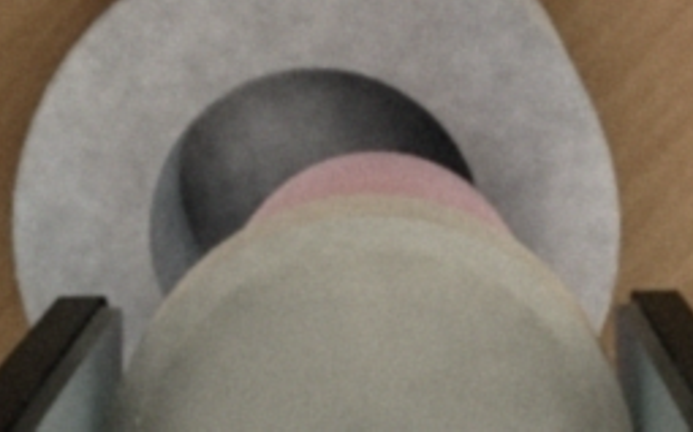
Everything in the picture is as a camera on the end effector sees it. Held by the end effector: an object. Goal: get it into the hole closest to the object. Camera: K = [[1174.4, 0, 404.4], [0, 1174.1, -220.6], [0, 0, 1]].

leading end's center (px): [376, 306]
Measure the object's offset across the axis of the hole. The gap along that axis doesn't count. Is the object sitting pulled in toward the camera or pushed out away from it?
Pushed out away from the camera, 7.0 mm.
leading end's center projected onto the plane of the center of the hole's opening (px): [377, 285]
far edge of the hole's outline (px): [296, 394]
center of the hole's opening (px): [315, 232]
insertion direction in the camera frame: [0.00, -0.04, 1.00]
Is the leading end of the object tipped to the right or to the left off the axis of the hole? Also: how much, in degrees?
0 degrees
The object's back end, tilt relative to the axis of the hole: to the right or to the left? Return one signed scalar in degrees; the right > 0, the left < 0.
0
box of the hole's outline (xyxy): [148, 67, 482, 395]
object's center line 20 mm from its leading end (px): [373, 366]
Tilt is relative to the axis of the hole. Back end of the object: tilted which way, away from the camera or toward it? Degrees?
Toward the camera, 6°
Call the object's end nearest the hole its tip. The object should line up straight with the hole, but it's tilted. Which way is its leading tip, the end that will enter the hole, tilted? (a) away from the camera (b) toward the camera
a
